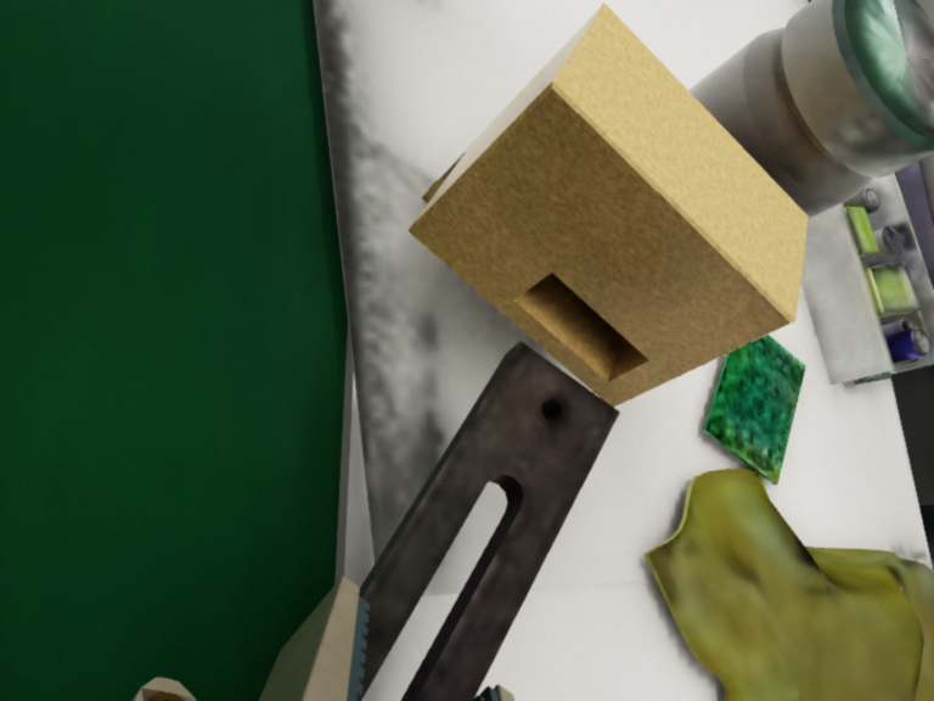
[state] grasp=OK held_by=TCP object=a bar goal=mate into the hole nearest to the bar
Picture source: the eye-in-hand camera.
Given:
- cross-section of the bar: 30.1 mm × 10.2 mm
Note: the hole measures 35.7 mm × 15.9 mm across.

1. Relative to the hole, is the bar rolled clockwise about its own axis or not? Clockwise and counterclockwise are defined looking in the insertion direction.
No
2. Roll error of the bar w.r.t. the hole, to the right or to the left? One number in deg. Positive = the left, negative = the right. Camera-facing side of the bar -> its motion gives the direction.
10
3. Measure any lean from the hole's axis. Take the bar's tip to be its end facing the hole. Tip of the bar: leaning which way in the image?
Right
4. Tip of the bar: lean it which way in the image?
Left
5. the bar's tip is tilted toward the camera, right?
yes
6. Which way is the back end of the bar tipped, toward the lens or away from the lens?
Away from the lens
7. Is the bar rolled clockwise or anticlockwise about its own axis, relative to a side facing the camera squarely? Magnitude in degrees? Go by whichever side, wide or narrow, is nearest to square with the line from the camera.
13° clockwise
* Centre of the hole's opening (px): [581, 330]
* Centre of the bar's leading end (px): [561, 382]
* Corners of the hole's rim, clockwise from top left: [514, 300], [552, 272], [649, 360], [607, 382]
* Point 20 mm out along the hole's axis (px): [559, 383]
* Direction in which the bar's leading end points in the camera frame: [0.49, -0.75, 0.43]
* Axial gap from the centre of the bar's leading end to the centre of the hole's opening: 20 mm
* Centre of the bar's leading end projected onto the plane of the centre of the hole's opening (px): [582, 330]
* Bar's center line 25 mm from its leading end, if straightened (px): [530, 460]
